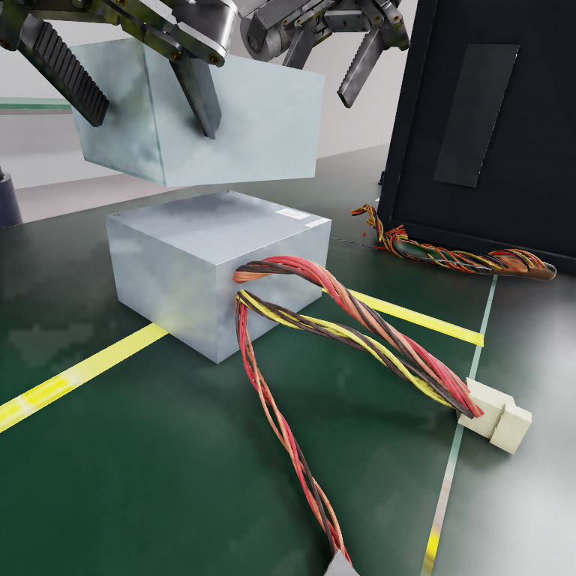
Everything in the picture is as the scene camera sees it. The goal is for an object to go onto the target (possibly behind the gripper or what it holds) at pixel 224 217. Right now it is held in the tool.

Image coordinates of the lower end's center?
[201, 168]

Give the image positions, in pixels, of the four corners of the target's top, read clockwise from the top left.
[103, 214], [229, 189], [332, 219], [215, 265]

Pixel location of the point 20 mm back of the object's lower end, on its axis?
[201, 146]

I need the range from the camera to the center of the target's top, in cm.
34.9 cm

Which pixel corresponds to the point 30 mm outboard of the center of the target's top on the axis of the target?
[224, 184]

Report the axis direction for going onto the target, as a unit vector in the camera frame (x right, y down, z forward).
[-0.08, 0.88, 0.47]

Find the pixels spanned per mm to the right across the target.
1.1

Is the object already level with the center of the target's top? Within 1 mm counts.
no

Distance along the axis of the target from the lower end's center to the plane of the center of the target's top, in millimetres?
36 mm

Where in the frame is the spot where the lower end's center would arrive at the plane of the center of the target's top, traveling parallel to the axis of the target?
[203, 206]

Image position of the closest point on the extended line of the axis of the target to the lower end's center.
[224, 177]

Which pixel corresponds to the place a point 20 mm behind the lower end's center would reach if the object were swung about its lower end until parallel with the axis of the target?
[201, 146]

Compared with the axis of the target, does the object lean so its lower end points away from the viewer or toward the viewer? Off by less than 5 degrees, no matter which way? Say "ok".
ok

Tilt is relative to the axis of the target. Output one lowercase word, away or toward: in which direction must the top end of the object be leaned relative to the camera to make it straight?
toward

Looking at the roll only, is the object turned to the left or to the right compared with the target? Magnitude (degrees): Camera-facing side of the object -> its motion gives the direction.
6.4 degrees left

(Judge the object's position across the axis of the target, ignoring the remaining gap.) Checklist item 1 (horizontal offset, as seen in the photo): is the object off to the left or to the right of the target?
Left

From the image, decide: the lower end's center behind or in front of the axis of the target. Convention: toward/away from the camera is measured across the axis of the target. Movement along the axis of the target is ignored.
behind

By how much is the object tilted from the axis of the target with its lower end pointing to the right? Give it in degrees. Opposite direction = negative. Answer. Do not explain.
-0.8
